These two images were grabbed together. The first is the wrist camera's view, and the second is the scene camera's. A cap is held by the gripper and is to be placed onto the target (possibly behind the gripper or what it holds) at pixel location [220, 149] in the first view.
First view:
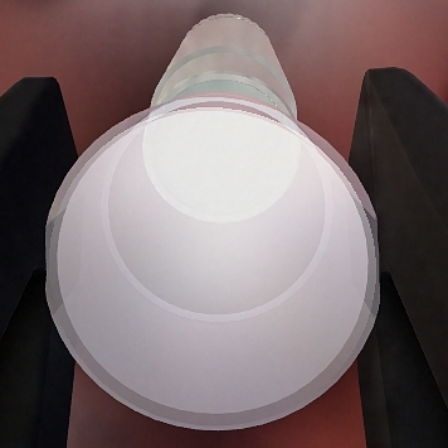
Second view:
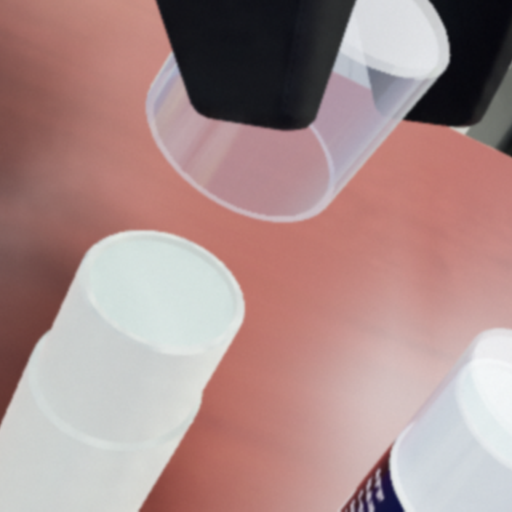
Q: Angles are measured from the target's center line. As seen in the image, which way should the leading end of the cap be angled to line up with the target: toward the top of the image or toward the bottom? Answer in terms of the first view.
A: top
